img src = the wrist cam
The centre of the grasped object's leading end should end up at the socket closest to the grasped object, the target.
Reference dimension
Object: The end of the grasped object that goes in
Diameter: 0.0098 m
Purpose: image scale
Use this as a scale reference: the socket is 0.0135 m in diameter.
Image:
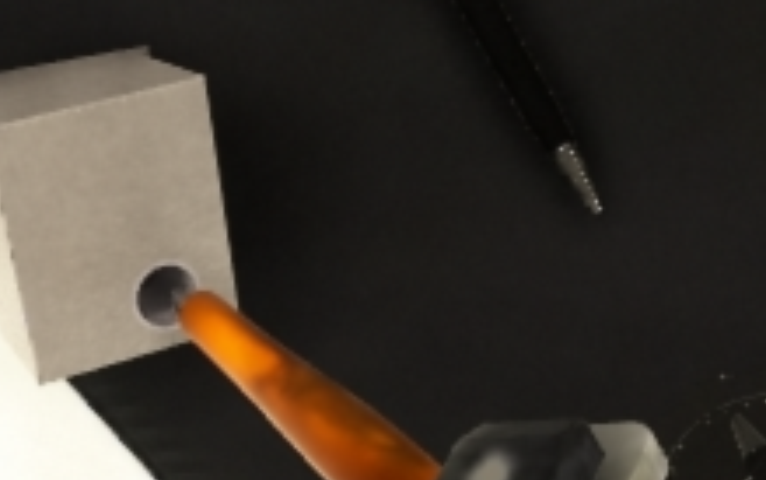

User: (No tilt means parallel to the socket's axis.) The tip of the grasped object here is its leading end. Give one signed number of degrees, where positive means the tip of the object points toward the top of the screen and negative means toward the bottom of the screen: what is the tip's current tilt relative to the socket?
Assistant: -2

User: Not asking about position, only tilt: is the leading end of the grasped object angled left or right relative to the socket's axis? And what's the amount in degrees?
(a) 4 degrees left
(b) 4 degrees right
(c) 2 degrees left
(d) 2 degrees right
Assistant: b

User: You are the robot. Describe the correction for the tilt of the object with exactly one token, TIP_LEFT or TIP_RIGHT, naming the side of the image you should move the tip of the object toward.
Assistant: TIP_LEFT

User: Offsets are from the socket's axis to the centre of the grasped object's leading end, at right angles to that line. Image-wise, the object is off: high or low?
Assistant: High

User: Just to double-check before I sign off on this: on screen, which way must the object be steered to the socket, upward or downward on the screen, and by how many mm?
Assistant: Downward, 1.6 mm

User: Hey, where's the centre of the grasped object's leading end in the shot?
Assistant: (176, 292)

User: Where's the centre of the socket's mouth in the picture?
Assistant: (166, 296)

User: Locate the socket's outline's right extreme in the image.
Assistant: (196, 292)

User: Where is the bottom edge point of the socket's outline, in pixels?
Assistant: (166, 326)

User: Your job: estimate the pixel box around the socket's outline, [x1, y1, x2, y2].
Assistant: [136, 265, 196, 326]

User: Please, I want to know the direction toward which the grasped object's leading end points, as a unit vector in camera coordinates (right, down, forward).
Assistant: [-0.28, -0.31, 0.91]

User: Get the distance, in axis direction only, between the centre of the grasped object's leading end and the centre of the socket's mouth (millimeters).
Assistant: 3.0

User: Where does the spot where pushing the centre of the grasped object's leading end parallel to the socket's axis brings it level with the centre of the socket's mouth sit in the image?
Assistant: (171, 288)
